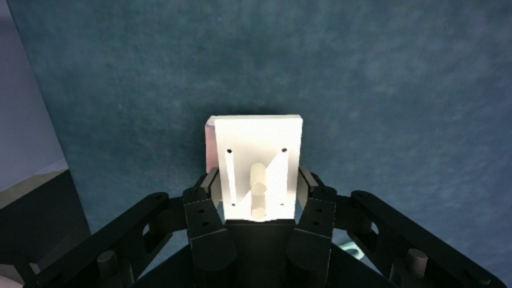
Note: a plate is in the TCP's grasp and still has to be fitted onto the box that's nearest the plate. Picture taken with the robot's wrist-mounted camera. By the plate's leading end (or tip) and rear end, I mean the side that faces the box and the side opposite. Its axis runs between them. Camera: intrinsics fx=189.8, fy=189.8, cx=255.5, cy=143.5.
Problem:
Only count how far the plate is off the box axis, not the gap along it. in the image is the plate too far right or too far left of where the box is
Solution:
too far right
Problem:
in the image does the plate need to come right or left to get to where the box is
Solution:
left
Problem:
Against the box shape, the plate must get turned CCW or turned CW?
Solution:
CW
